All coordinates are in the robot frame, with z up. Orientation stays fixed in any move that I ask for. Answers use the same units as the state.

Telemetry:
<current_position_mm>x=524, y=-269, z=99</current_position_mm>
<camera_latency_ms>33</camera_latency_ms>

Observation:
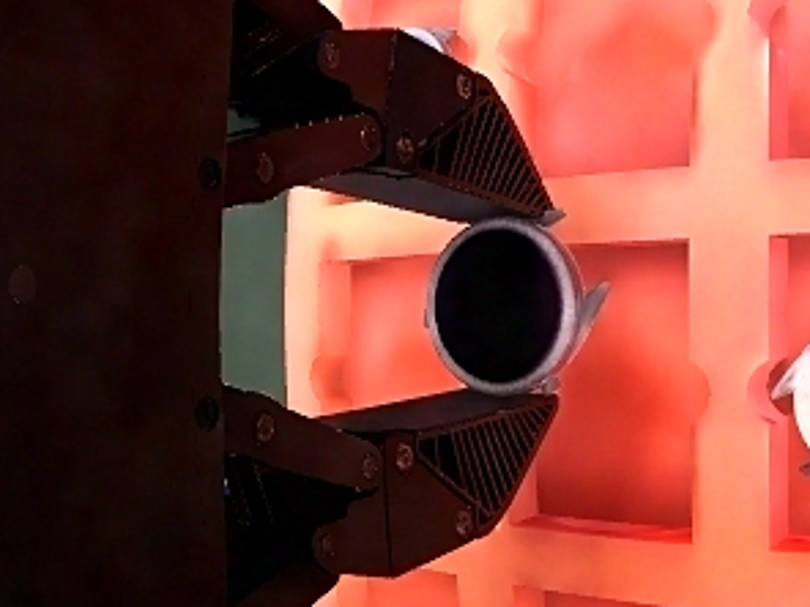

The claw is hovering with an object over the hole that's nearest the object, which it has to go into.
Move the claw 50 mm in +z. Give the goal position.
x=524, y=-269, z=149
